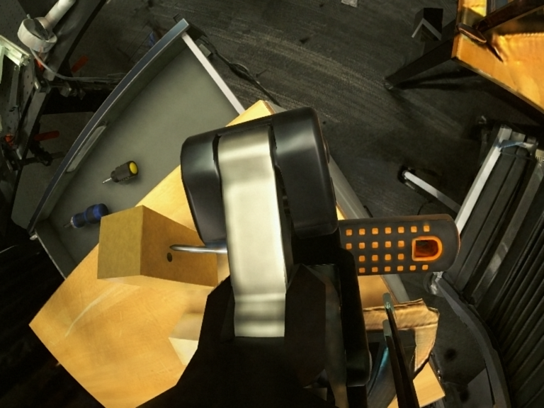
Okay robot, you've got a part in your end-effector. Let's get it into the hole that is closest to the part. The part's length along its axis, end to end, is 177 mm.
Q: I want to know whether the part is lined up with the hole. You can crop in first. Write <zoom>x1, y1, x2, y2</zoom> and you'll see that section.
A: <zoom>130, 200, 230, 300</zoom>
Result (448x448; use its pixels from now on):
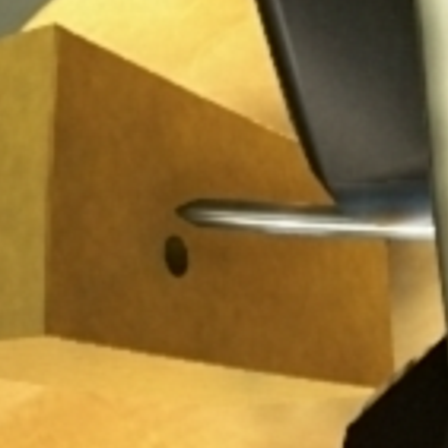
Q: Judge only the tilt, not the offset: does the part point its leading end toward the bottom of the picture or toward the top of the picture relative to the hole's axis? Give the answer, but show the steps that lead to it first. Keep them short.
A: Leading end at (178, 211)
20 mm back along its center line: (279, 214)
If it were straight, that would be at (285, 193)
The difference has a component of 20.1 px toward the bottom of the picture
At about 6.76 px/mm, that's 20.1 / 6.76 = 3.0 mm
Its tail end leans asin(3.0 / 20) = 9° that way, so its leading end points toward the top of the picture
Final answer: Up
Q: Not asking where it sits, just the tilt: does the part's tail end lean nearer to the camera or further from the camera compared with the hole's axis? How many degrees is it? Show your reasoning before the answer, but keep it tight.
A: Leading end at (178, 211)
20 mm back along its center line: (279, 214)
If it were straight, that would be at (285, 193)
The difference has a component of 8.2 px nearer to the camera
At about 3.47 px/mm, that's 8.2 / 3.47 = 2.4 mm
Its tail end leans asin(2.4 / 20) = 7° that way, so its leading end points further from the camera
Final answer: 7° nearer
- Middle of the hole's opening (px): (176, 256)
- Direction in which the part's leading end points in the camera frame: [-0.93, 0.07, 0.36]
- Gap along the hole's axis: 1.5 mm
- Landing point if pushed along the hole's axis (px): (171, 213)
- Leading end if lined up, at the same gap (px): (184, 254)
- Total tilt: 11°
